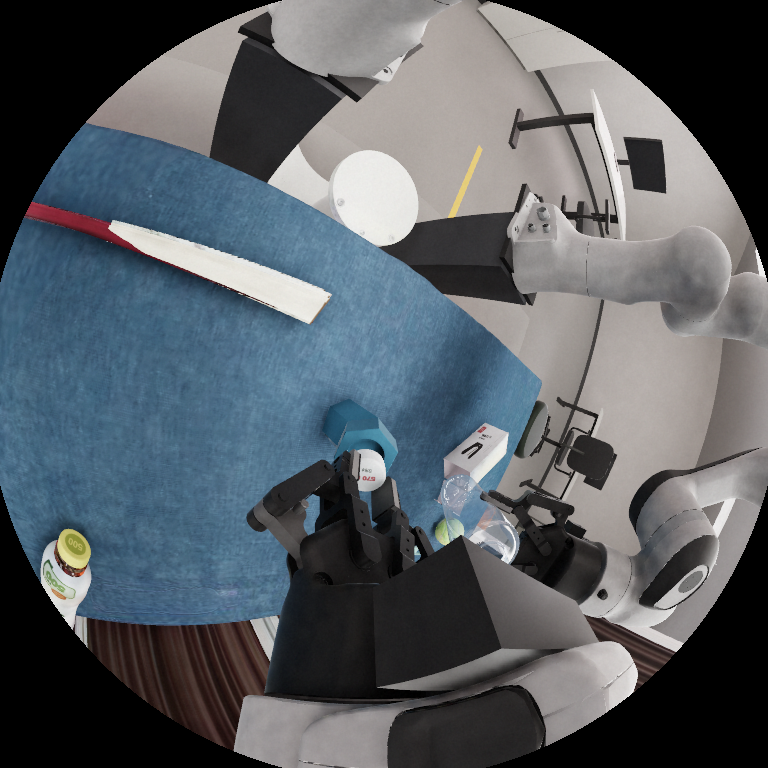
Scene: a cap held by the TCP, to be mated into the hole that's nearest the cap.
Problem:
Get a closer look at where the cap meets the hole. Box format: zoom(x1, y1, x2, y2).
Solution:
zoom(310, 400, 410, 500)
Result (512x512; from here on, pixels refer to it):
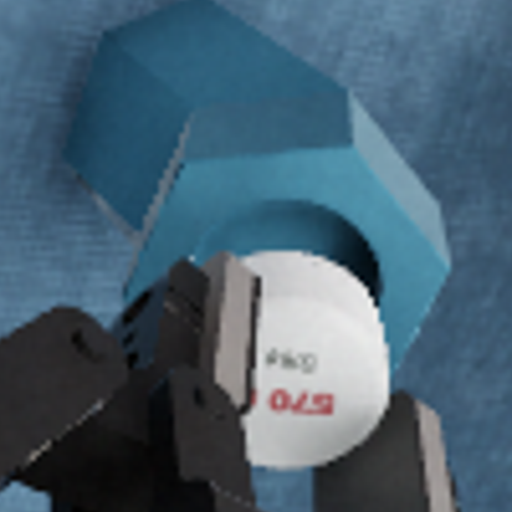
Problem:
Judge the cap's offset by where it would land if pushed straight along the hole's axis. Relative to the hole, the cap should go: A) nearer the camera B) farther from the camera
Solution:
B
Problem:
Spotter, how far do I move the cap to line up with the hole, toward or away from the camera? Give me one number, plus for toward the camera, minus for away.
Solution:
-2 mm
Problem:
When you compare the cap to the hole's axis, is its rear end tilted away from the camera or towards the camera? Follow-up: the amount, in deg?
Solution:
away, 2°
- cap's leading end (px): [283, 335]
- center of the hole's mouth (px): [284, 286]
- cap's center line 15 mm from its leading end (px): [283, 385]
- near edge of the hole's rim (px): [288, 198]
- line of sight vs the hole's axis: 28°
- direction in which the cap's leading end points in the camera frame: [-0.06, -0.25, 0.97]
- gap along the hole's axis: 21 mm
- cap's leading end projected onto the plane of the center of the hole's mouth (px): [285, 277]
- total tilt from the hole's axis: 2°
